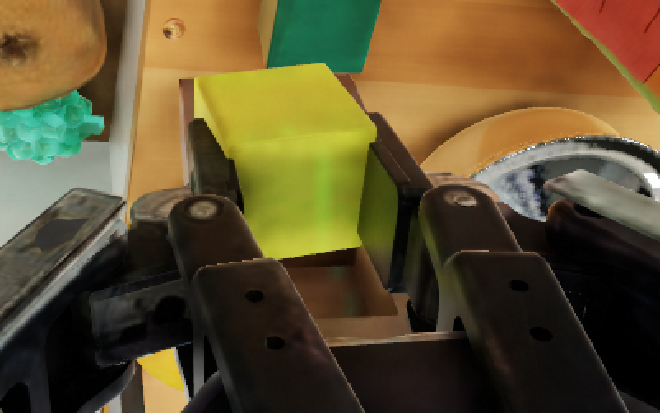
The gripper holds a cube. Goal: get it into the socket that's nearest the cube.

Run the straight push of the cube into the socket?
No. Twist the cube 8.9 degrees clockwise, as seen from its back end. Shift the cube 8.0 mm right. Then slide it straight in.

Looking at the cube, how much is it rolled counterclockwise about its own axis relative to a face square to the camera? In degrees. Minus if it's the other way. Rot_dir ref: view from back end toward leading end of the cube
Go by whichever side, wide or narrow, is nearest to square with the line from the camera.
19.1

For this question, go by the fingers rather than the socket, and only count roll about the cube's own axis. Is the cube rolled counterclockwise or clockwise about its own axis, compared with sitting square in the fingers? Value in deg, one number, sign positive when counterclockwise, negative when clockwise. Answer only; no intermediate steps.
8.8

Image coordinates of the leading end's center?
(274, 216)

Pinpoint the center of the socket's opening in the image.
(305, 264)

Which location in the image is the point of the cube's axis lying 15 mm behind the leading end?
(277, 160)

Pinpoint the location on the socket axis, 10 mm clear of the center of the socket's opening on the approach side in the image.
(309, 231)

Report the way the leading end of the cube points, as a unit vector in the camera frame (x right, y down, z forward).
[0.02, 0.84, 0.54]

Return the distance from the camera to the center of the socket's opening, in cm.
18.7 cm

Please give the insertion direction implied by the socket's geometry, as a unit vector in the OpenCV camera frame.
[0.00, 0.82, 0.57]

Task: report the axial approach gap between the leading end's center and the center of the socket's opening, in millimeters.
13.2

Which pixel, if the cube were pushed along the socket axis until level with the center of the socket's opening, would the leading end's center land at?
(270, 260)
